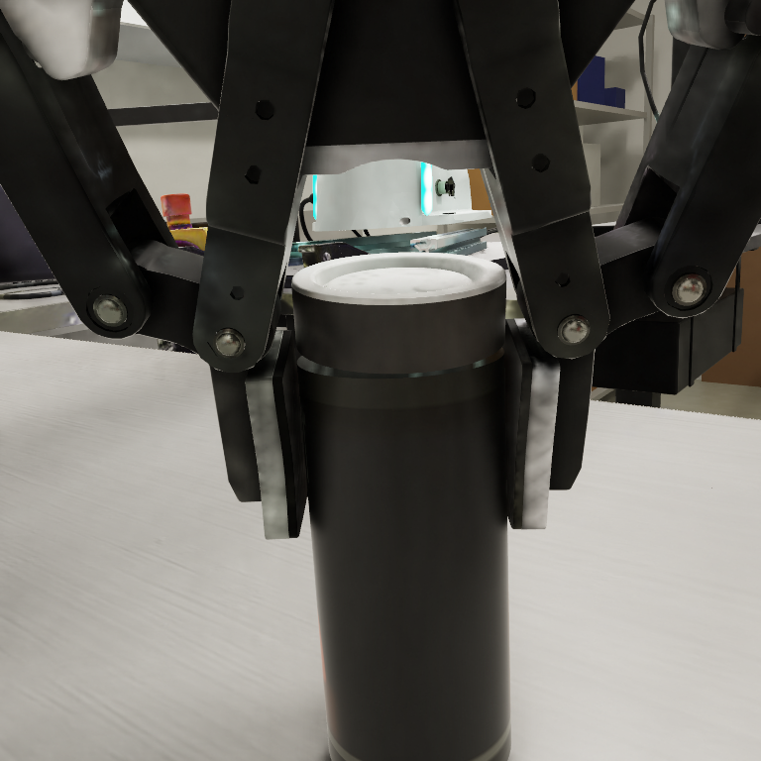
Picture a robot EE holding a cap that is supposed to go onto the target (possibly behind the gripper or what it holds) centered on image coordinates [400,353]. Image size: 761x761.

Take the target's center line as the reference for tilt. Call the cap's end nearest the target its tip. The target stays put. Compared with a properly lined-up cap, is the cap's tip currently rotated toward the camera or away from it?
The tip is rotated 7° away from the camera.
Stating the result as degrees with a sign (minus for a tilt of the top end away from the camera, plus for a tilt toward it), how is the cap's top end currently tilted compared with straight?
+7°
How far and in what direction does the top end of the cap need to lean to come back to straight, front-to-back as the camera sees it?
7° away from the camera
